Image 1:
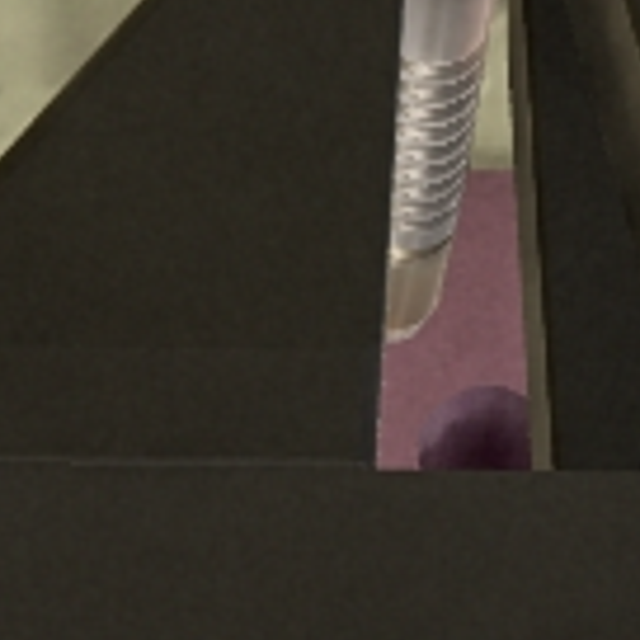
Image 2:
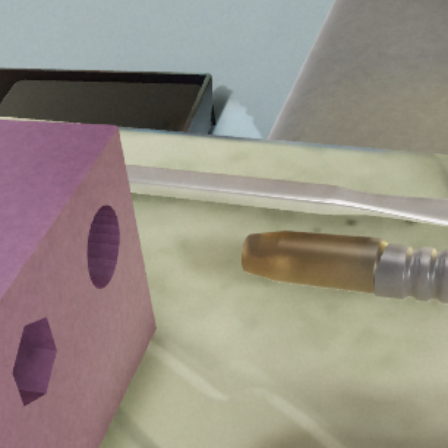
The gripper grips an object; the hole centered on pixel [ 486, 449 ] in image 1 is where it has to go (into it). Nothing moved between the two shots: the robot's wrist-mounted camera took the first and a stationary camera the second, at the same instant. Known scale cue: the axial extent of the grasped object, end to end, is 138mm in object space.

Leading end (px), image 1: (390, 310)
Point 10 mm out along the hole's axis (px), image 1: (494, 408)
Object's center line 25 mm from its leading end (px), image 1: (408, 185)
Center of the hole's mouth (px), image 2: (104, 247)
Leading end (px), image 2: (245, 253)
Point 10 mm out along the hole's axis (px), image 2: (169, 253)
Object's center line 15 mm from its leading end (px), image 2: (345, 262)
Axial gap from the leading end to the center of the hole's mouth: 18.4 mm
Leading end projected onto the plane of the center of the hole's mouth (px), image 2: (131, 242)
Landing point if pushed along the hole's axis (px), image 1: (381, 390)
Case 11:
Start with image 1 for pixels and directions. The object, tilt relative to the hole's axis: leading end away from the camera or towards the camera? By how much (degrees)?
0°
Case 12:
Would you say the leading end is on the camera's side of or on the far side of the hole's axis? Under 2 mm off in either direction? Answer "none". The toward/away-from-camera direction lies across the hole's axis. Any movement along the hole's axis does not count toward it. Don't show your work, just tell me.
Far side
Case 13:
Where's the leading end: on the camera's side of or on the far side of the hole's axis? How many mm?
3.8 mm to the far side
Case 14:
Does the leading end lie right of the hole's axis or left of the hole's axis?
Left
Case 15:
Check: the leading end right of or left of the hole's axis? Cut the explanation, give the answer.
Left
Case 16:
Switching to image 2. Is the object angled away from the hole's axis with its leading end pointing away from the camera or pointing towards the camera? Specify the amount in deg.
1° away
